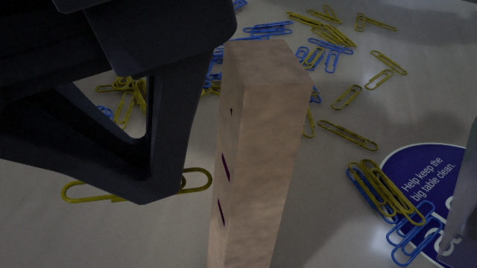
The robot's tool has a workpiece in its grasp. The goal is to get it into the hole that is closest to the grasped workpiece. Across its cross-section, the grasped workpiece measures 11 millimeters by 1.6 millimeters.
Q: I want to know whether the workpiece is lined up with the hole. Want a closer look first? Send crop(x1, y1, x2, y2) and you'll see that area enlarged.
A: crop(150, 120, 250, 220)
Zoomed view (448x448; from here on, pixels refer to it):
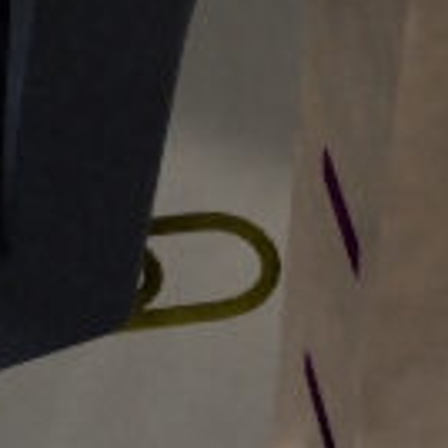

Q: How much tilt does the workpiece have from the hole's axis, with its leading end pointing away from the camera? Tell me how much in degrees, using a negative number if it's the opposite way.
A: 1.1

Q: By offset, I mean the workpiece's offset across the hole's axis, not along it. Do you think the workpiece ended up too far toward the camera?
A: No

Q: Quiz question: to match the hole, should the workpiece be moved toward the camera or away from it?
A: Toward it

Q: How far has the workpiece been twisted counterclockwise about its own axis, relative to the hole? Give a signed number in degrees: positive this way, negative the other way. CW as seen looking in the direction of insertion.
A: -3.9
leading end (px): x=279, y=256
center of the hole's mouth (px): x=340, y=209
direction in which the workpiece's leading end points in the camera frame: [0.96, -0.09, 0.26]
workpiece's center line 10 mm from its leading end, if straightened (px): x=153, y=270
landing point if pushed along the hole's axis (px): x=338, y=250
